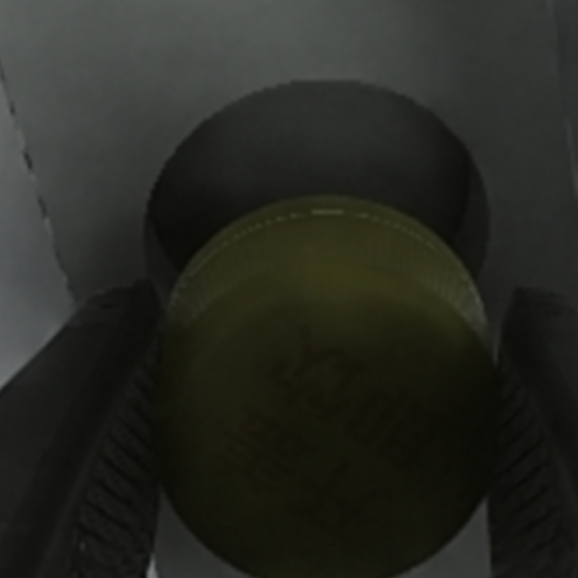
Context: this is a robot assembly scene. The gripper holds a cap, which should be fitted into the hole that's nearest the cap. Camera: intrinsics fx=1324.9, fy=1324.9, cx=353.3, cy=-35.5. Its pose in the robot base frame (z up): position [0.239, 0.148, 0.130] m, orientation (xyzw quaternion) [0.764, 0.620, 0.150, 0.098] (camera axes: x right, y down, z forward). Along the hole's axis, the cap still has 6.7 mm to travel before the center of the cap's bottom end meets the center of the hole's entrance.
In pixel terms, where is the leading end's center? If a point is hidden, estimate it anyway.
[324, 348]
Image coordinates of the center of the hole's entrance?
[318, 237]
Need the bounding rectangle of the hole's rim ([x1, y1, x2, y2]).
[143, 79, 489, 383]
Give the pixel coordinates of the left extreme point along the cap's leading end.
[163, 371]
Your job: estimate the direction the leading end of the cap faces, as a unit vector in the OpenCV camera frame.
[-0.04, -0.18, 0.98]
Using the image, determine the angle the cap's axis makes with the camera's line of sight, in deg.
26°
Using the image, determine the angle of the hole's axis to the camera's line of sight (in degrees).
32°
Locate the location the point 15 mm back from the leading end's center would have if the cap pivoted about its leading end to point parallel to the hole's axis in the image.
[339, 454]
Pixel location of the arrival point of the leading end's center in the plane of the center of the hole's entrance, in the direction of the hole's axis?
[319, 307]
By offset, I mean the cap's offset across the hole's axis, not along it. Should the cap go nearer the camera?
Yes
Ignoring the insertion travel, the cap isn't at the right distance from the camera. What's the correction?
Bring it closer to the camera.
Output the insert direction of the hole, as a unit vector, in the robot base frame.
[0.00, 0.00, -1.00]
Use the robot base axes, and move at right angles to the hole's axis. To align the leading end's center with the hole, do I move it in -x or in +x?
-x
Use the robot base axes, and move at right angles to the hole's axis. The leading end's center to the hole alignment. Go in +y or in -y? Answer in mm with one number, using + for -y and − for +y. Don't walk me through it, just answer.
-1.6
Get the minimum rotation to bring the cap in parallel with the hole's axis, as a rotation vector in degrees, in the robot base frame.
[-2, 10, 0]
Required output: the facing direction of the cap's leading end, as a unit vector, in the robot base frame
[0.17, 0.03, -0.98]
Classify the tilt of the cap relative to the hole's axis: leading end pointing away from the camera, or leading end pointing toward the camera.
away
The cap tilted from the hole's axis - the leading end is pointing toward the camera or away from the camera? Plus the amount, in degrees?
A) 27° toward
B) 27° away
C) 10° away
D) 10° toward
C
